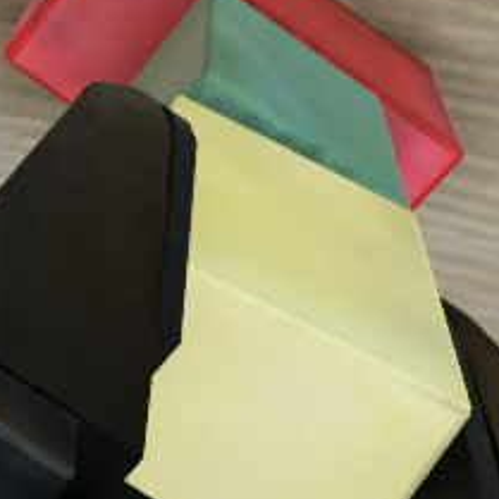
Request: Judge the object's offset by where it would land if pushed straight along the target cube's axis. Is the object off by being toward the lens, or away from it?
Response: Toward the lens, 0.8 mm.

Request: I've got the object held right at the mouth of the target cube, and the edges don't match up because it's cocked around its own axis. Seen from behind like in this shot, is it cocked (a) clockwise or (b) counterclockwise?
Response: b

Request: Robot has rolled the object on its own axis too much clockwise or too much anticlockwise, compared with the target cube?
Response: anticlockwise

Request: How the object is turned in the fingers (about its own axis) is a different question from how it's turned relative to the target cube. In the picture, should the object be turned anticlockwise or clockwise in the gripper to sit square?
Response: clockwise

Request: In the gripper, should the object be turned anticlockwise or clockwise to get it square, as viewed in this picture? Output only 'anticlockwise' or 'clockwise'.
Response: clockwise
